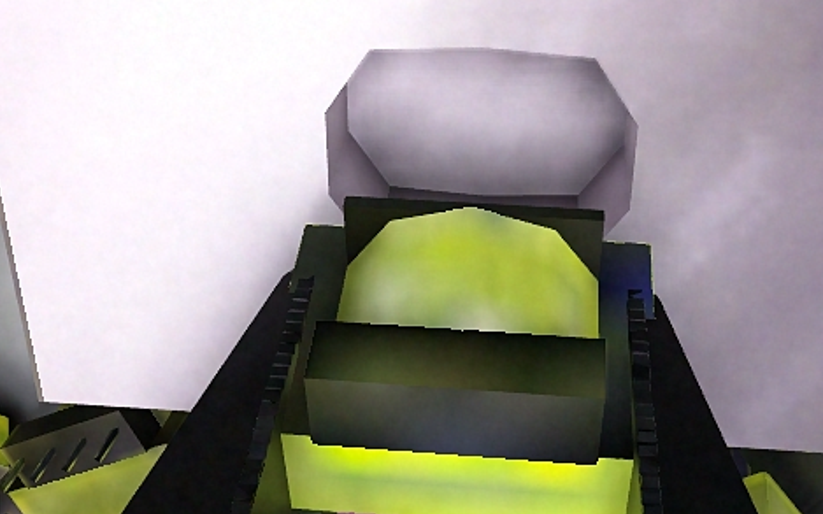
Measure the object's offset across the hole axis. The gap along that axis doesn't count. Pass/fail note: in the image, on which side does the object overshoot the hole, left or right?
Right

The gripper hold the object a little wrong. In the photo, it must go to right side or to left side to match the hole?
Left side

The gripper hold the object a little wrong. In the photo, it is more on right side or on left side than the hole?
Right side

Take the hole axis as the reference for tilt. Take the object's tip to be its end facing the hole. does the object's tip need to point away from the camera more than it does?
yes
